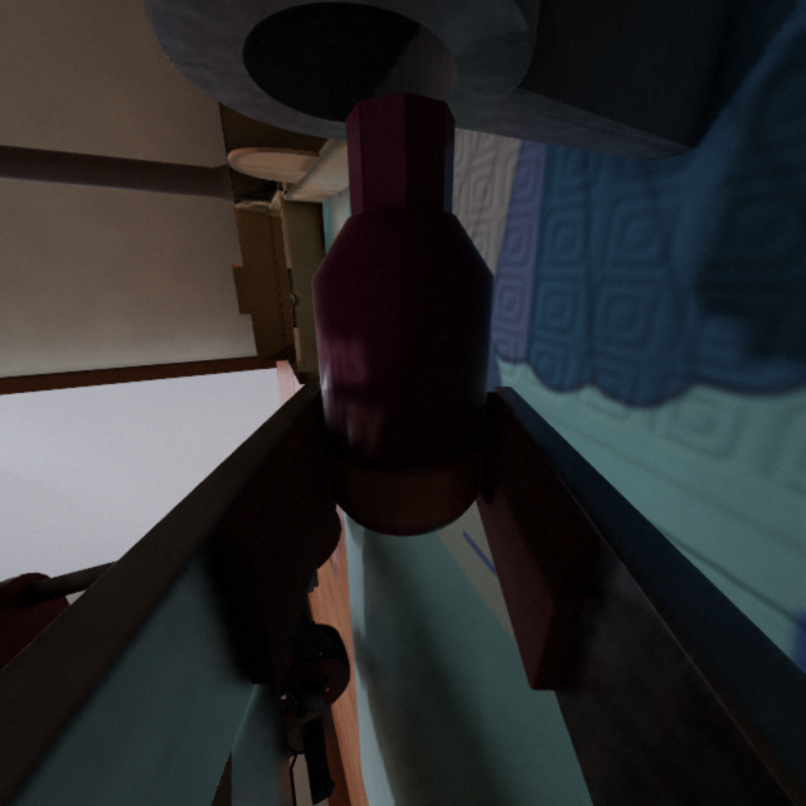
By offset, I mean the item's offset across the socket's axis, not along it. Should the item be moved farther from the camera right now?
Yes
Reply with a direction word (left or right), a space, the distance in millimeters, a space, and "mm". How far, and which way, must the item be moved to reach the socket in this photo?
left 7.0 mm
